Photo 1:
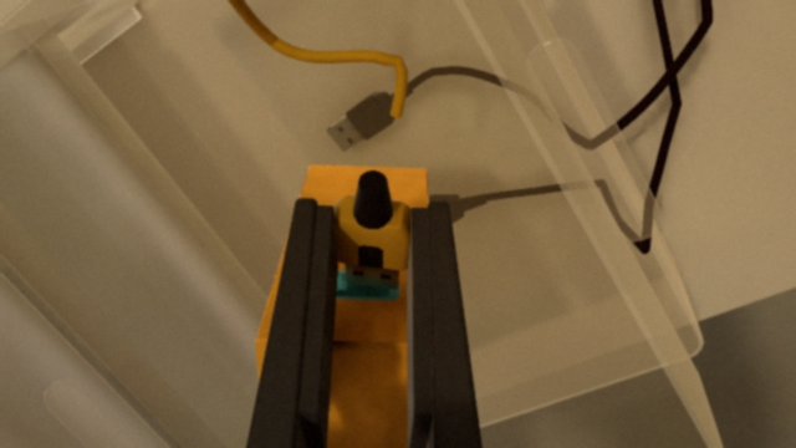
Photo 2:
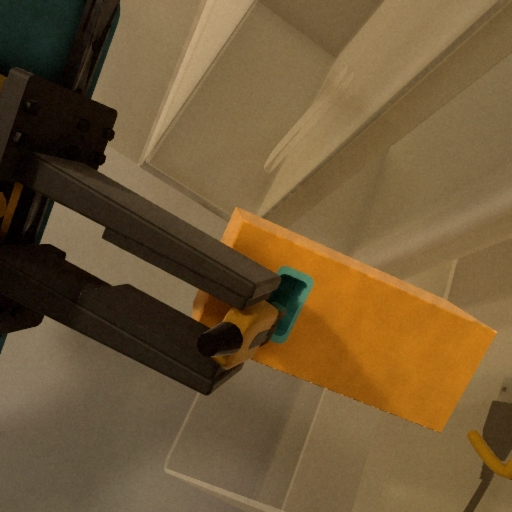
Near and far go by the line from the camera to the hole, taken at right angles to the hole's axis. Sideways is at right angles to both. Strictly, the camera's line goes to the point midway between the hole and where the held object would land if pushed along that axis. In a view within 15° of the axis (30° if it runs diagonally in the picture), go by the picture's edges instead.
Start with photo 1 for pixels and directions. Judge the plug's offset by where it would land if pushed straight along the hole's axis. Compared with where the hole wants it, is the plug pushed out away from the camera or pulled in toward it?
Pulled in
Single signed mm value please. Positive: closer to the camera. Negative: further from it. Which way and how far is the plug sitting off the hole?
1.9
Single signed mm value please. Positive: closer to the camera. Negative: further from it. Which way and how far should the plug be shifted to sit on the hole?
-1.9
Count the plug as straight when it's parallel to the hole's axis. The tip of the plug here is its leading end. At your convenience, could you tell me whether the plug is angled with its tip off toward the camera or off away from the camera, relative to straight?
Away
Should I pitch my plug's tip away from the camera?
No.
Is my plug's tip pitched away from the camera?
Yes.
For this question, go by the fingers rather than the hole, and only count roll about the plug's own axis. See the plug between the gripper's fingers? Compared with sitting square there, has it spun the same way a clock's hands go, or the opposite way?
It has spun the same way as a clock's hands, by 7.0°.
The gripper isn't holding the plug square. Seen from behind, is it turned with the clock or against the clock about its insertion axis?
It's turned with the clock.
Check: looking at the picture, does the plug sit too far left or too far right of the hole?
Too far right
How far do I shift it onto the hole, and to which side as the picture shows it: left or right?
5.1 mm to the left
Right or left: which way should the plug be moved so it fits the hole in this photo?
left
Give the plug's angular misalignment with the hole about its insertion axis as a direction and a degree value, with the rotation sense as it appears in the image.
clockwise 5.6 deg
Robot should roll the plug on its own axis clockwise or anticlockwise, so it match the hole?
anticlockwise
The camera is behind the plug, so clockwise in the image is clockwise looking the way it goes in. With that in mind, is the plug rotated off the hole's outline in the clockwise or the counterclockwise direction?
It's rotated off in the clockwise direction.
